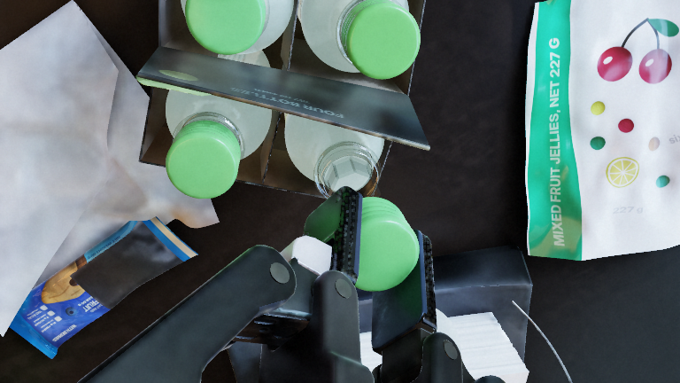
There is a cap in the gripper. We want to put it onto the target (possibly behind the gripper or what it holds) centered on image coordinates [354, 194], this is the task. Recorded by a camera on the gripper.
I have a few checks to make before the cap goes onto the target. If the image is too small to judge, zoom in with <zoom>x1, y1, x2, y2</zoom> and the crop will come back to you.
<zoom>280, 140, 460, 320</zoom>
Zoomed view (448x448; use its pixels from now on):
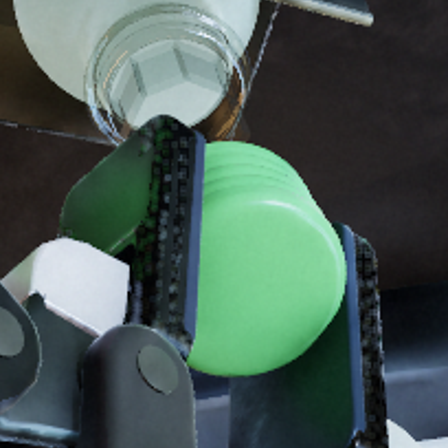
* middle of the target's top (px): (184, 134)
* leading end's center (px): (216, 226)
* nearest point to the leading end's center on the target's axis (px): (215, 229)
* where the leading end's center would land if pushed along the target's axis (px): (185, 132)
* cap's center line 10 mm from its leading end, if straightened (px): (228, 263)

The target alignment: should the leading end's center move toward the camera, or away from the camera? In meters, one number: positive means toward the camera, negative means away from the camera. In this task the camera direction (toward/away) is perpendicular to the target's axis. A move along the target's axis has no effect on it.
-0.0003
